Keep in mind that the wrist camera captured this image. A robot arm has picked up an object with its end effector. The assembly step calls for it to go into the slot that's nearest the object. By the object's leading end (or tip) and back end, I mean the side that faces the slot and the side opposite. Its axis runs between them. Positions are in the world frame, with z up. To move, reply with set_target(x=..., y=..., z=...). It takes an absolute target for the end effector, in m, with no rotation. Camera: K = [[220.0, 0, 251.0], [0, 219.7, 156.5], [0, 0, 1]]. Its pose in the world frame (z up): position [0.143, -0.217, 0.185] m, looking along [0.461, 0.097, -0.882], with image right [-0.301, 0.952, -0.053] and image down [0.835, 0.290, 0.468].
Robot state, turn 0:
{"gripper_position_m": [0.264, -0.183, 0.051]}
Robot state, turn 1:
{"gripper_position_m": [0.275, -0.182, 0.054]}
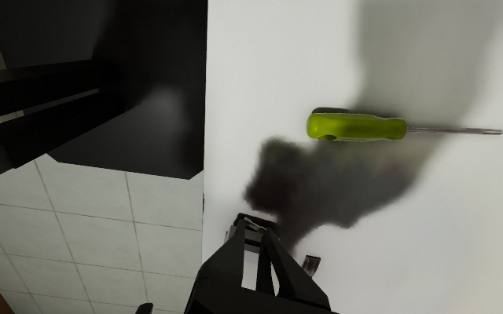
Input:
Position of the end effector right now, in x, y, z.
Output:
[0.275, -0.182, 0.054]

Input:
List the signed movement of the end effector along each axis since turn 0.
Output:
[0.011, 0.001, 0.003]

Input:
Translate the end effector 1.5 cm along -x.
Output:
set_target(x=0.260, y=-0.182, z=0.054)

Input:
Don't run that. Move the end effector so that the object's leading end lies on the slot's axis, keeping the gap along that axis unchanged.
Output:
set_target(x=0.276, y=-0.177, z=0.057)
